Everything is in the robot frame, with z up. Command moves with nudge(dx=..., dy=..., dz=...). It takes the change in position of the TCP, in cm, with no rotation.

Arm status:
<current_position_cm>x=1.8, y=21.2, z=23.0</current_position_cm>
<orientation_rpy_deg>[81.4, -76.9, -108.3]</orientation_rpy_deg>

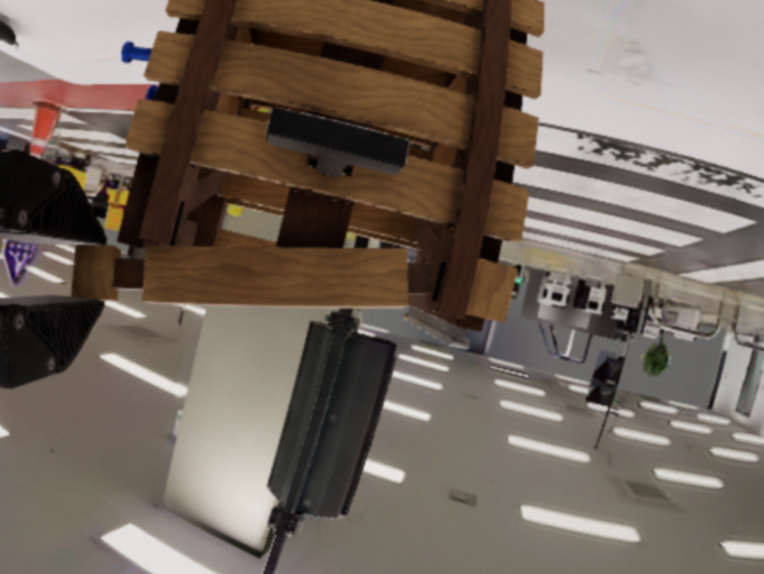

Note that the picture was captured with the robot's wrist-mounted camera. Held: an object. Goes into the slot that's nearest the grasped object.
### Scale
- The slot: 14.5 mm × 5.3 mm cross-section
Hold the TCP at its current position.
nudge(dx=0.0, dy=0.0, dz=0.0)
